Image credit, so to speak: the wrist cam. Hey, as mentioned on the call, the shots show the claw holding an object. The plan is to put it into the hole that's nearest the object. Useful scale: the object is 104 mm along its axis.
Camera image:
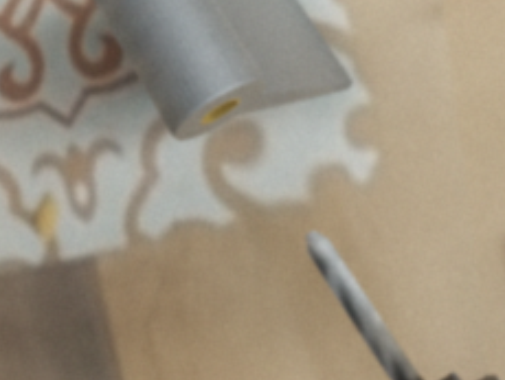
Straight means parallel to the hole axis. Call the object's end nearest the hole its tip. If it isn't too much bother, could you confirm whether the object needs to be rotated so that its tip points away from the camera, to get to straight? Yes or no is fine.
No

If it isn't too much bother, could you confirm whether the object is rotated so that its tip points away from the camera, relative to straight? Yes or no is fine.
Yes

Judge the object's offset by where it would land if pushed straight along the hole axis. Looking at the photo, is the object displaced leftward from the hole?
No
